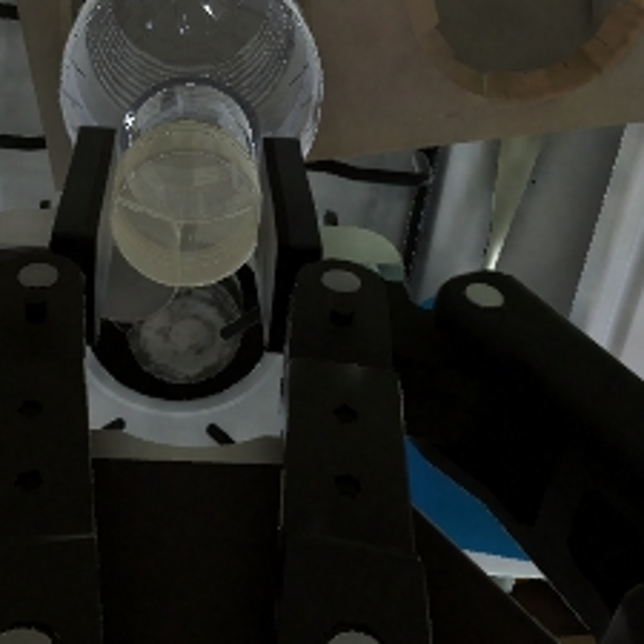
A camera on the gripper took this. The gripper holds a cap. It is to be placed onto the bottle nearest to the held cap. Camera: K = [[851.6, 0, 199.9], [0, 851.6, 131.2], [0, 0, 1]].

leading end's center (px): (186, 191)
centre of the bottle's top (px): (190, 164)
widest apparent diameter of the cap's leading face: 148 px
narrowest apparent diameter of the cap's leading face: 136 px
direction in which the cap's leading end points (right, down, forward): [-0.02, -0.32, 0.95]
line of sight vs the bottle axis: 22°
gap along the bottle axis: 3.8 mm
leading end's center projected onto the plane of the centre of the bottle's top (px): (186, 183)
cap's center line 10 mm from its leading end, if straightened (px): (186, 214)
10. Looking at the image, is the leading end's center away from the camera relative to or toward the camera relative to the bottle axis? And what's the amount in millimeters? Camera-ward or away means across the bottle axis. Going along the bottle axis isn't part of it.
3.8 mm away
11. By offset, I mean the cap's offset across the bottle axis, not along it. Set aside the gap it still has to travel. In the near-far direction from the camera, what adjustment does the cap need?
Move it nearer the camera.
